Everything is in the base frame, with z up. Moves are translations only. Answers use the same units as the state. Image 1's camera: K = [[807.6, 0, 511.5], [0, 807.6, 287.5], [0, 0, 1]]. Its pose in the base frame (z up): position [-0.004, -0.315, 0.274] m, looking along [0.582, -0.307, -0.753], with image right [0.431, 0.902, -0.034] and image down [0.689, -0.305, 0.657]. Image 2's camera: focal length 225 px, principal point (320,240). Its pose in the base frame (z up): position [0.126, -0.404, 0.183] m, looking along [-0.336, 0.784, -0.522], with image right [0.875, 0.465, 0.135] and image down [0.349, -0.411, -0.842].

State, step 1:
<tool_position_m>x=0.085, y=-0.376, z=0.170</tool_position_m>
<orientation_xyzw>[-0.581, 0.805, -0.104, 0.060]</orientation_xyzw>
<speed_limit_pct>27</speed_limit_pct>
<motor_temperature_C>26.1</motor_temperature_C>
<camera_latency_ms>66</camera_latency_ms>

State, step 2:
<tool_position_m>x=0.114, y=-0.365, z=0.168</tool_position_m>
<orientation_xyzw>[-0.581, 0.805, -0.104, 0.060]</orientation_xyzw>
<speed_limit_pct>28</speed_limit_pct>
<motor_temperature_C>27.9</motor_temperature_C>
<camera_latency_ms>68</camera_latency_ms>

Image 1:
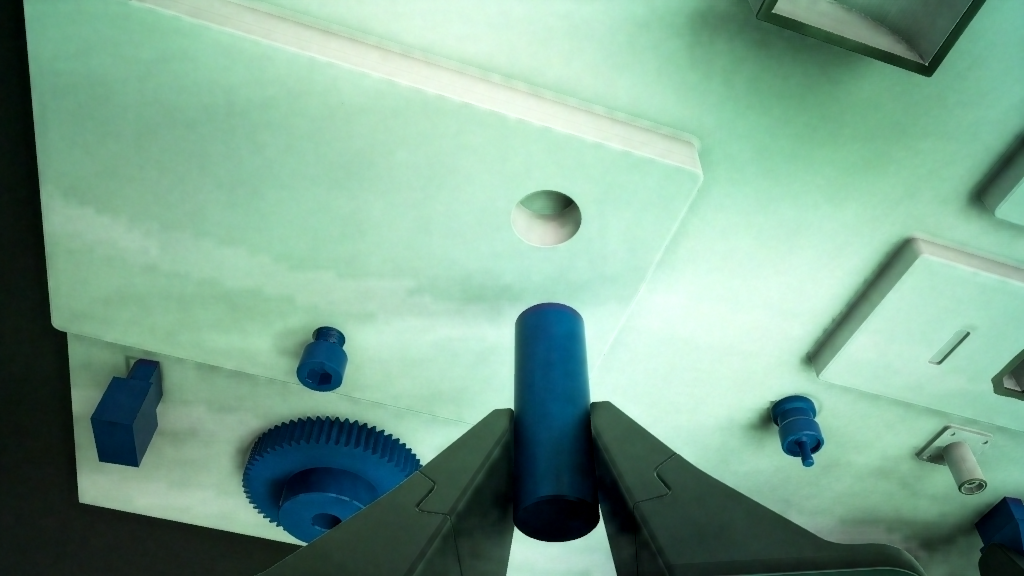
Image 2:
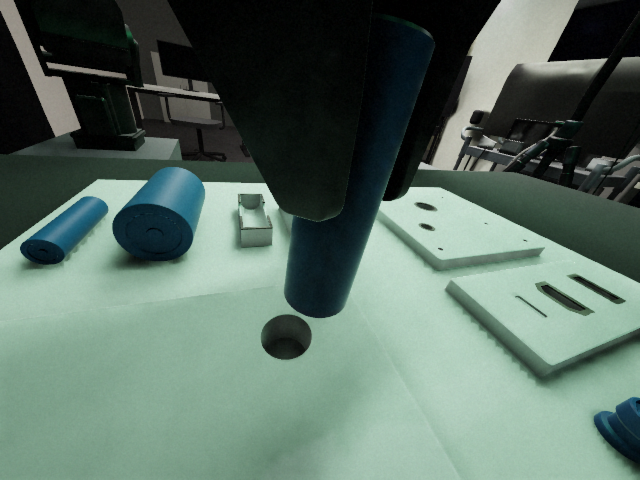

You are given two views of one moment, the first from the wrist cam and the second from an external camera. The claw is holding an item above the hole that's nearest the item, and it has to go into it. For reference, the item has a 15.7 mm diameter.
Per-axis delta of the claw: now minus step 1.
x=0.029, y=0.011, z=-0.002
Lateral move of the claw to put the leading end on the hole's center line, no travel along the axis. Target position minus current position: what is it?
x=-0.009, y=0.003, z=0.000
